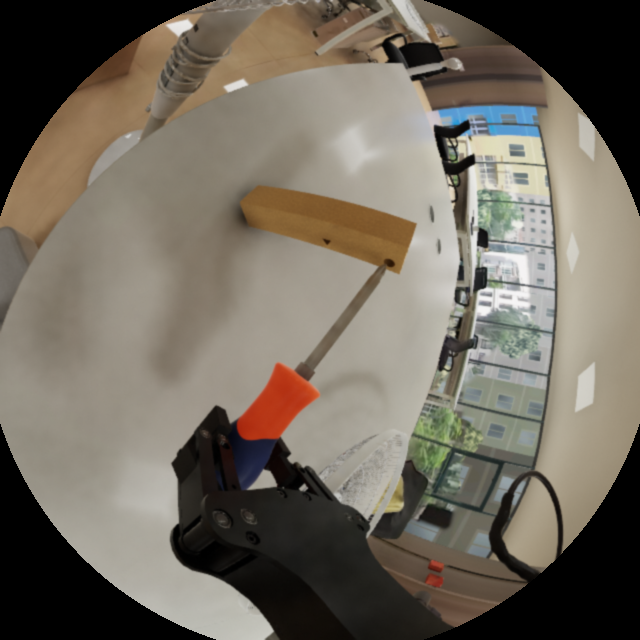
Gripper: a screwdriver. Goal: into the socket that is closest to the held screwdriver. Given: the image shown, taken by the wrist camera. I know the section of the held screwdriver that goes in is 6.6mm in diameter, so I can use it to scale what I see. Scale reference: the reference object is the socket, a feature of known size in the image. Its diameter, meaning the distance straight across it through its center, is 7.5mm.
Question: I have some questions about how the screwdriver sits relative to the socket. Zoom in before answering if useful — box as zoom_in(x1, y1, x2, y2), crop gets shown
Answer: zoom_in(340, 210, 440, 310)
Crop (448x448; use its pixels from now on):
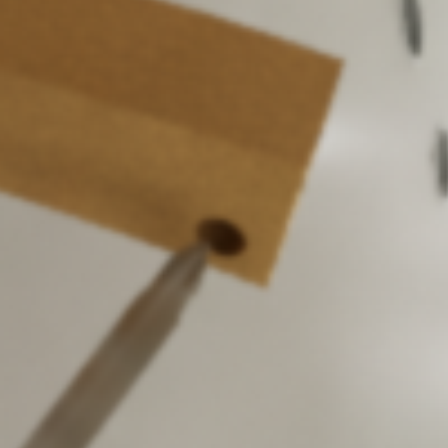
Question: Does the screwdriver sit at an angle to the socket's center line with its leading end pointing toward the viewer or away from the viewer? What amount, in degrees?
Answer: 8.1° toward
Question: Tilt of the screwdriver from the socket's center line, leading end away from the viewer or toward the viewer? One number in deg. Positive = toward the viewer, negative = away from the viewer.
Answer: 8.1
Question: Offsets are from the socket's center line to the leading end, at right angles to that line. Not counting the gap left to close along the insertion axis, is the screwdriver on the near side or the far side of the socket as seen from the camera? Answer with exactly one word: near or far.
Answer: near
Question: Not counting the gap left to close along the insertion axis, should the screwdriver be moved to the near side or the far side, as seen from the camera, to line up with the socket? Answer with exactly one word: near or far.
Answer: far
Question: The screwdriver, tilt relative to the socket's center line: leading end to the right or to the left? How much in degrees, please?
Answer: 10.7° right
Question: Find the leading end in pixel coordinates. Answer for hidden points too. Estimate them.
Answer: (205, 244)
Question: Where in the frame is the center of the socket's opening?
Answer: (220, 237)
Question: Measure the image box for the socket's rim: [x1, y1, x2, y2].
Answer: [195, 217, 246, 256]
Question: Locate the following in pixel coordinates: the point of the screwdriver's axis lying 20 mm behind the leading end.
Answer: (126, 351)
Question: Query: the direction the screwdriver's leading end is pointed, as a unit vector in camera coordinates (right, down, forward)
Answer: [0.61, -0.77, 0.18]
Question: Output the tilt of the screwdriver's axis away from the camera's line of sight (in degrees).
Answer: 58.7
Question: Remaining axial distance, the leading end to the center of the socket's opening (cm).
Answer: 0.4 cm
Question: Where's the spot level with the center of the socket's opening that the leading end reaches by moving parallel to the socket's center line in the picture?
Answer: (214, 224)
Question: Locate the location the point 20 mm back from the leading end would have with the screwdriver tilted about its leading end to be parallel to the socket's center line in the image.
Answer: (156, 355)
